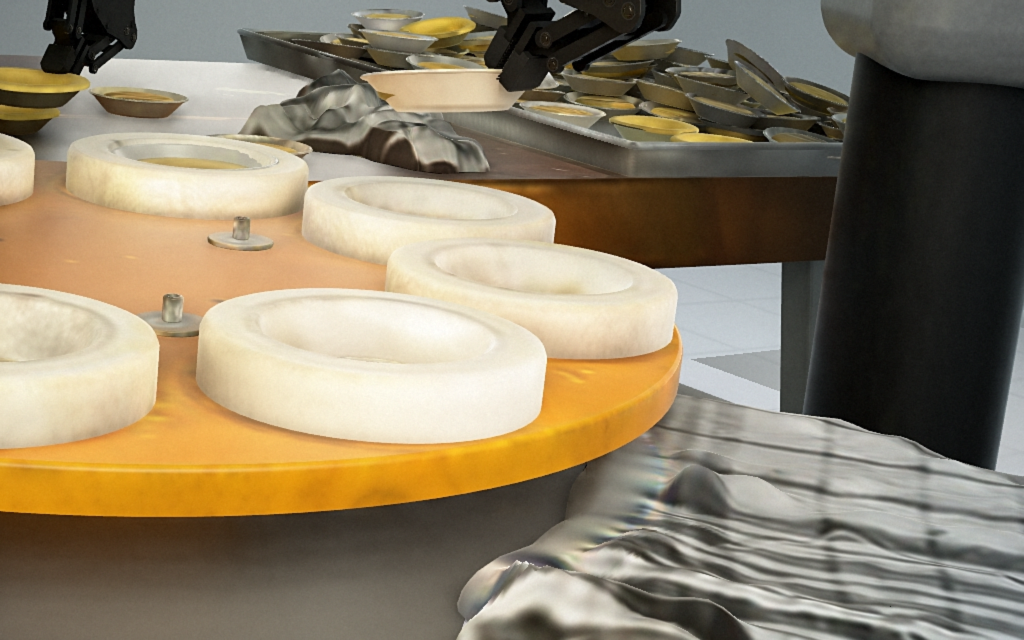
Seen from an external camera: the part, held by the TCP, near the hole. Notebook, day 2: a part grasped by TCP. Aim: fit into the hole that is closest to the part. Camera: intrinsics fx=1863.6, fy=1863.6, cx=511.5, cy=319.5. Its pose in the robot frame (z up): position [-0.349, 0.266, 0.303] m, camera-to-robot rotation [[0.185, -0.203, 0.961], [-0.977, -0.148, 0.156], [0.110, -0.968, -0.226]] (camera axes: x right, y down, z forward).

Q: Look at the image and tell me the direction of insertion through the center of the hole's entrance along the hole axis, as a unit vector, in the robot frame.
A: [0.00, 0.00, -1.00]

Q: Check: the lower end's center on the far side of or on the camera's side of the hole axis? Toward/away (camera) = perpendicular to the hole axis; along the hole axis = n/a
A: far side

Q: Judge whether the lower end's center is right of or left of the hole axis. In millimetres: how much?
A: right, 4.8 mm

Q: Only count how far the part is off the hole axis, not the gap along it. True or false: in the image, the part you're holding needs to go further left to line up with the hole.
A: True

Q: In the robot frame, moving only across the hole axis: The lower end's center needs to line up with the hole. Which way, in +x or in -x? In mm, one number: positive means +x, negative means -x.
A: -9.0

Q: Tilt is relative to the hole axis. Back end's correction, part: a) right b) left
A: a

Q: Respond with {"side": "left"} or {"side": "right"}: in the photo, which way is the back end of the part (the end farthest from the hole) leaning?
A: {"side": "left"}

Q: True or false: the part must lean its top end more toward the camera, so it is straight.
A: True

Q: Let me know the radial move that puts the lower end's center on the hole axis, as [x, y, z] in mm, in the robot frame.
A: [-9.0, 3.0, 0.0]

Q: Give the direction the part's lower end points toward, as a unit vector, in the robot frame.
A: [-0.12, -0.15, -0.98]
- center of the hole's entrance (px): (431, 201)
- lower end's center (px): (452, 110)
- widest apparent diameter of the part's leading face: 118 px
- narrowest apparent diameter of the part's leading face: 4 px
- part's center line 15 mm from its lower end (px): (451, 73)
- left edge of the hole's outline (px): (346, 192)
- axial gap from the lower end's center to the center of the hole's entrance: 37.5 mm
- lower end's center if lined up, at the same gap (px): (440, 111)
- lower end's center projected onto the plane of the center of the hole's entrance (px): (443, 199)
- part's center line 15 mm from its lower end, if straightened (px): (456, 74)
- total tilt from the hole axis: 11°
